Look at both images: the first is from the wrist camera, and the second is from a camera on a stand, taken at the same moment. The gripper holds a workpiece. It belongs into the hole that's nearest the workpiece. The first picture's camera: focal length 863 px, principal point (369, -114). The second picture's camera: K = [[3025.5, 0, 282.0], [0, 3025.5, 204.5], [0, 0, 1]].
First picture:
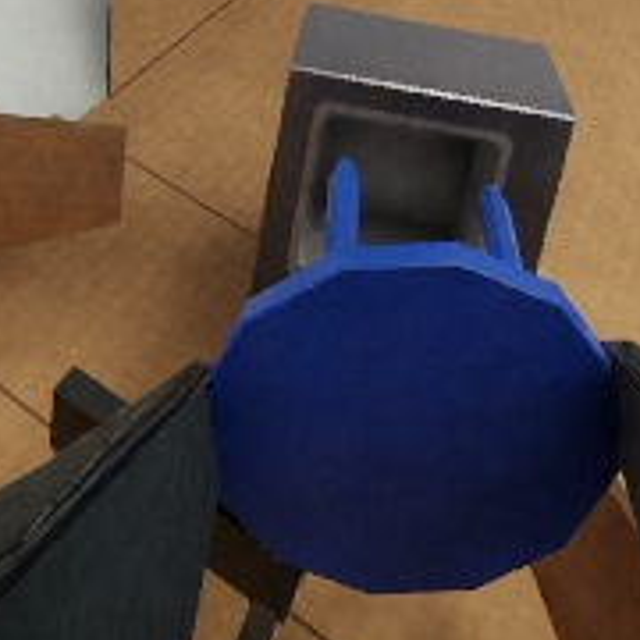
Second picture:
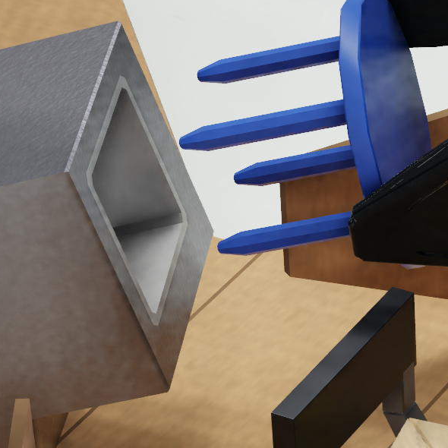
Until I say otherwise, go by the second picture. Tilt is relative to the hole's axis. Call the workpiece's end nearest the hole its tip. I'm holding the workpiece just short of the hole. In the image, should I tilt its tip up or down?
Down
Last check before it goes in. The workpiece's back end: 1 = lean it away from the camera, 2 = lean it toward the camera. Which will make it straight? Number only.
2
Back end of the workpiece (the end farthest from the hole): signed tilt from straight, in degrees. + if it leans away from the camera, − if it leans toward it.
3°
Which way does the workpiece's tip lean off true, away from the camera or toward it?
Toward
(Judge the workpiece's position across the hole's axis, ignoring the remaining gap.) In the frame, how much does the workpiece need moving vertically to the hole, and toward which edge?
4.2 mm, toward the bottom edge
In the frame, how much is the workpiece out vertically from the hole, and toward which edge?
4.2 mm, toward the top edge
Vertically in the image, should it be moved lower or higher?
Lower
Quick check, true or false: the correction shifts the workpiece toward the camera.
False
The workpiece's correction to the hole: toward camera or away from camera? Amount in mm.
Away from camera, 2.6 mm.
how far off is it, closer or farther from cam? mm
closer, 2.6 mm
